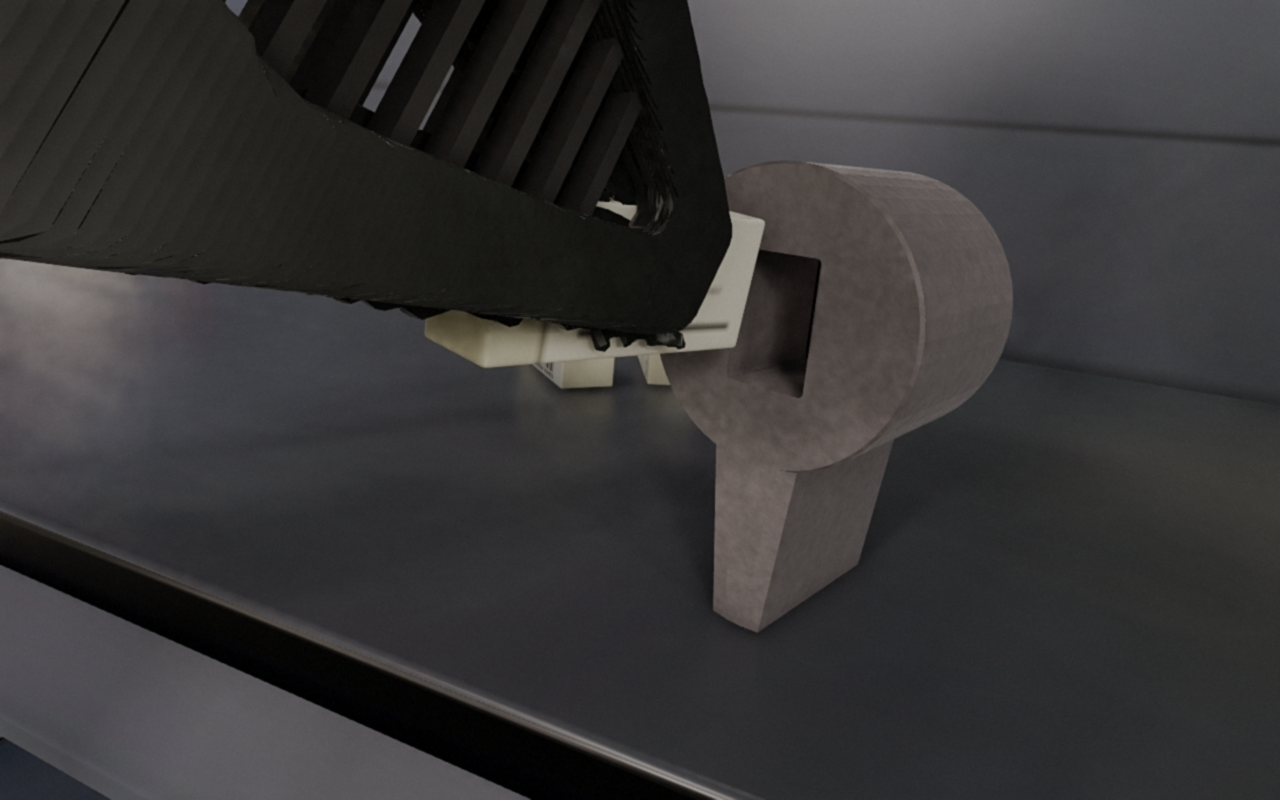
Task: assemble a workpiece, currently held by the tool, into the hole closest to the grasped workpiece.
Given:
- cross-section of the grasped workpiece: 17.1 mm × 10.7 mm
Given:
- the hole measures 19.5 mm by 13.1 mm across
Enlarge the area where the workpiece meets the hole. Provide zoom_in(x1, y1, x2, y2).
zoom_in(520, 90, 940, 510)
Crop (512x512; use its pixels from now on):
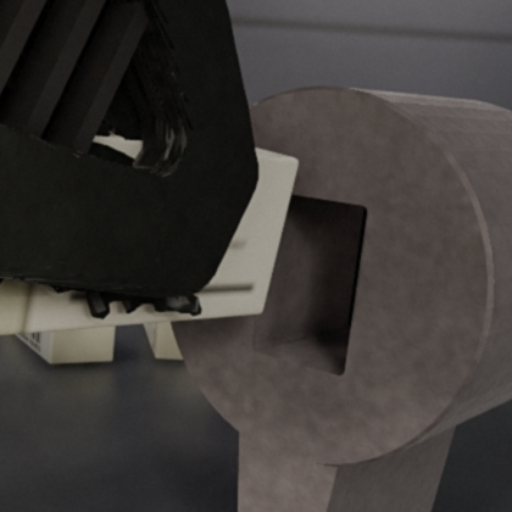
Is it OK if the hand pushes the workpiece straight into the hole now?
No. Tilt the workpiece's back end 4° down in the image, pivoting on its leading end. Roll it 6° counterclockwise, as seen from its back end. Move the workpiece 7.2 mm down in the image and 1.8 mm towards the camera. Then slide it straight in.
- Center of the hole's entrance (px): (306, 282)
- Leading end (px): (243, 226)
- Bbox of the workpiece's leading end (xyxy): [191, 138, 302, 315]
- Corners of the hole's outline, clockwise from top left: (269, 190), (368, 206), (343, 377), (251, 350)
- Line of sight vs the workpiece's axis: 37°
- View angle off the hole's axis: 33°
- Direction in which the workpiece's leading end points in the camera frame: [0.67, -0.10, 0.74]
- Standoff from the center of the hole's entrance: 8.4 mm
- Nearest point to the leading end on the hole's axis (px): (264, 290)
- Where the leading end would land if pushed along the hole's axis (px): (285, 222)
